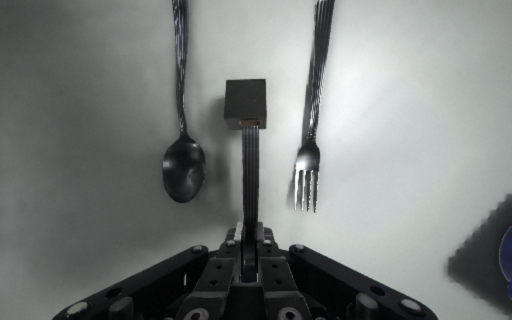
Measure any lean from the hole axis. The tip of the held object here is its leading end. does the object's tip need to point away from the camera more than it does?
yes

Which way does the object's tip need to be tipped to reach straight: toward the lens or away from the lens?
Away from the lens, by 34.5°.

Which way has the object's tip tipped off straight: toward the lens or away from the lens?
Toward the lens, by 34.5°.
